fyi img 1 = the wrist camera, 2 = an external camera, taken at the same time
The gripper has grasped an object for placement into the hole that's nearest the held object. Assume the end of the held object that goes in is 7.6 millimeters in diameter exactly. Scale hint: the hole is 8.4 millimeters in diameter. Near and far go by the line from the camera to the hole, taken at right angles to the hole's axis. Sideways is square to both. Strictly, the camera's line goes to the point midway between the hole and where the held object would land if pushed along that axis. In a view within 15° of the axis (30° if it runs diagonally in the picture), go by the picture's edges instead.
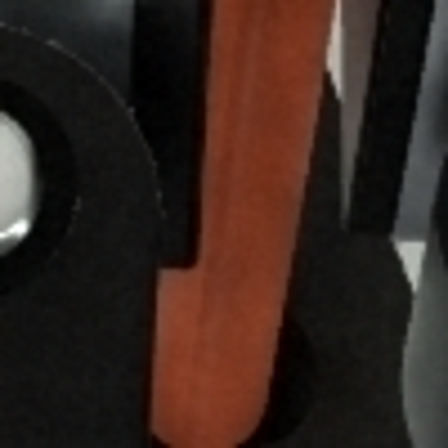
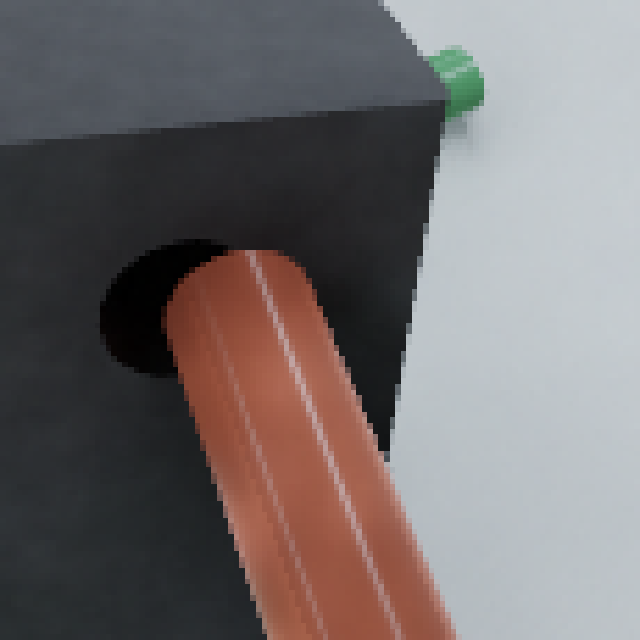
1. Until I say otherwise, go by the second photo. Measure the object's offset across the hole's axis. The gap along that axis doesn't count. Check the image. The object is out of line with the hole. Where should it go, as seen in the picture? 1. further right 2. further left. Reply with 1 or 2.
2
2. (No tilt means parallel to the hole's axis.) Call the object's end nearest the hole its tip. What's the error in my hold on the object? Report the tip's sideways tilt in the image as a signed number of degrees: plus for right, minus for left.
3.4°
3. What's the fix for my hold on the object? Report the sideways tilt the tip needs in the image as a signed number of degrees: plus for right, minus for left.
-3.4°
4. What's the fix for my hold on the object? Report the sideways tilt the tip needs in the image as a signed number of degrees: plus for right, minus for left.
-3.4°
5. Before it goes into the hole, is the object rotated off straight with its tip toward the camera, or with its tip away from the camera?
It's rotated with its tip toward the camera.
